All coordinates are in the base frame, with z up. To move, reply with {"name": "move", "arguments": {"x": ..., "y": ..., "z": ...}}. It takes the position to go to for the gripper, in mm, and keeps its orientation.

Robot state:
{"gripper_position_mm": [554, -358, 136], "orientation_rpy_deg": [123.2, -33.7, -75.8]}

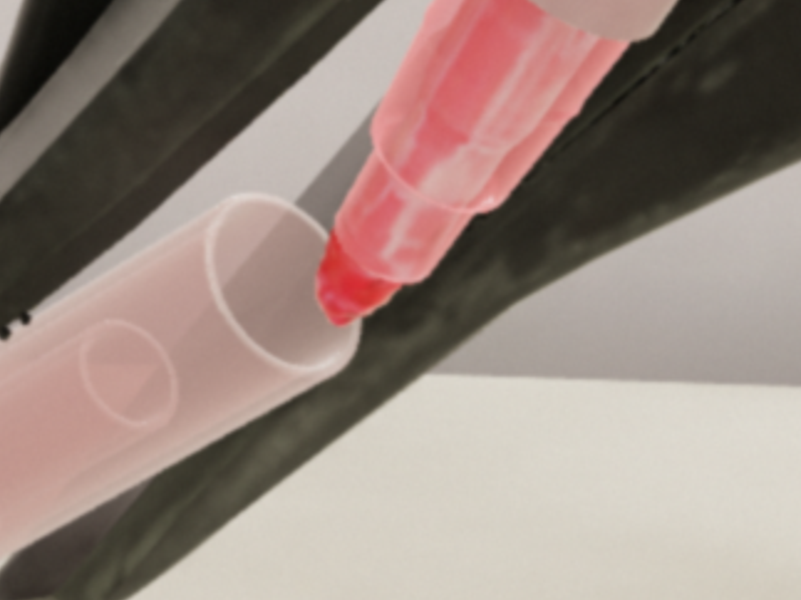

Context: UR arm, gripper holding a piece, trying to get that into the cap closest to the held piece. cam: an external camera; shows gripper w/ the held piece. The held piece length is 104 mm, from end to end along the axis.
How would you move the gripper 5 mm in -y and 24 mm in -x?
{"name": "move", "arguments": {"x": 530, "y": -363, "z": 136}}
